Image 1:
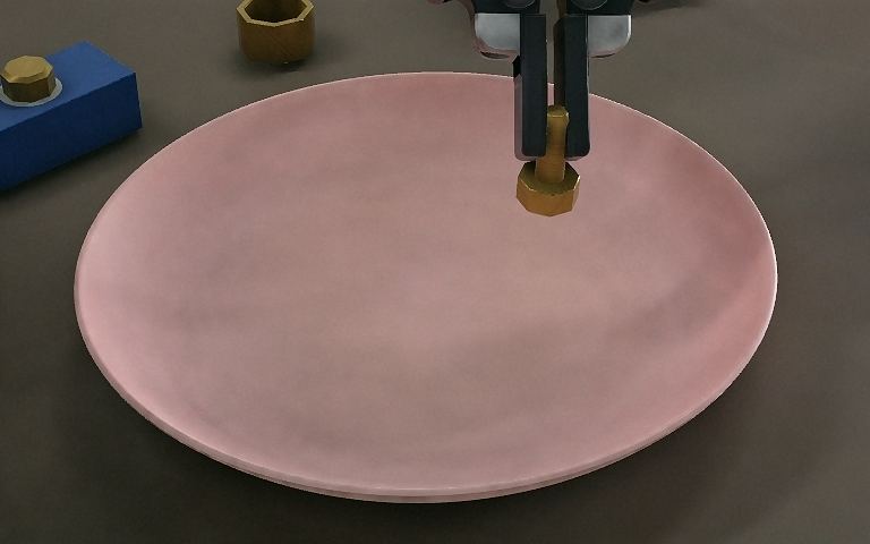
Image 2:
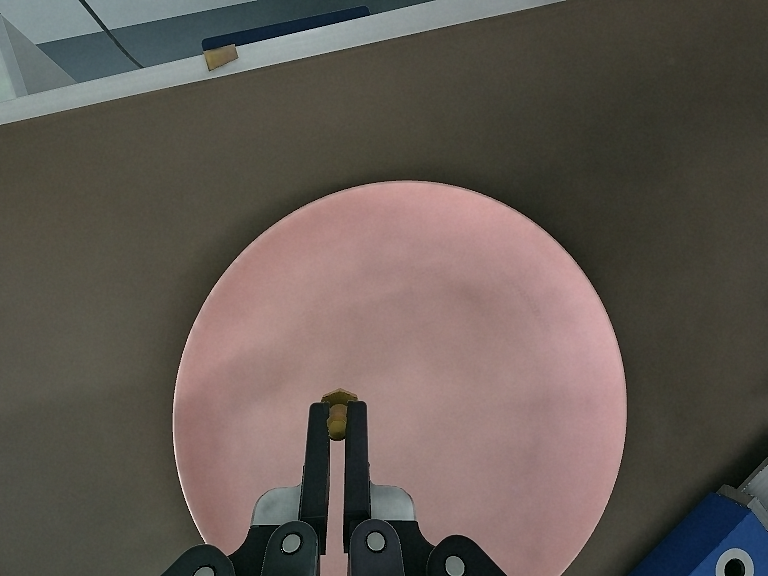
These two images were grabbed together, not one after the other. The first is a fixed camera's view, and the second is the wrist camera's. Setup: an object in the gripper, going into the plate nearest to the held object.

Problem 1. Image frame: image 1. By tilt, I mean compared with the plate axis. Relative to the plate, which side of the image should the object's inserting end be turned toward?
Right
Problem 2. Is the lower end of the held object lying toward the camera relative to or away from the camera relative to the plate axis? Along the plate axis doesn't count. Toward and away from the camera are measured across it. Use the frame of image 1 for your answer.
Toward
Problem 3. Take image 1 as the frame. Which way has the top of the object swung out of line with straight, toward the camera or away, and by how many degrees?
Toward the camera, 4°
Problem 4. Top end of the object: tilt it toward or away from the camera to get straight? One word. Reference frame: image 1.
away
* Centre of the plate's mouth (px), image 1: [422, 252]
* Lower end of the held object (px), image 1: [546, 201]
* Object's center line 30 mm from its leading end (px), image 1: [556, 113]
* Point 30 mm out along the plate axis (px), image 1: [420, 163]
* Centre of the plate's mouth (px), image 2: [419, 408]
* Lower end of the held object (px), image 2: [339, 411]
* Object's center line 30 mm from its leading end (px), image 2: [337, 428]
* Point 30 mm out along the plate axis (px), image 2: [437, 428]
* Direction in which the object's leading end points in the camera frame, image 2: [-0.08, 0.12, 0.99]
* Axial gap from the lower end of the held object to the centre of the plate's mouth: 18.2 mm
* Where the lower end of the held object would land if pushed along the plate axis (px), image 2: [338, 400]
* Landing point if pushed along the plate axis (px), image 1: [544, 254]
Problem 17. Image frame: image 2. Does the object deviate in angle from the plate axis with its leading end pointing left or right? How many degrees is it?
Right, 3°
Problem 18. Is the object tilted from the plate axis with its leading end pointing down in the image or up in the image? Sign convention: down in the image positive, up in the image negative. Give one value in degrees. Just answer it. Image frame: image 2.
4
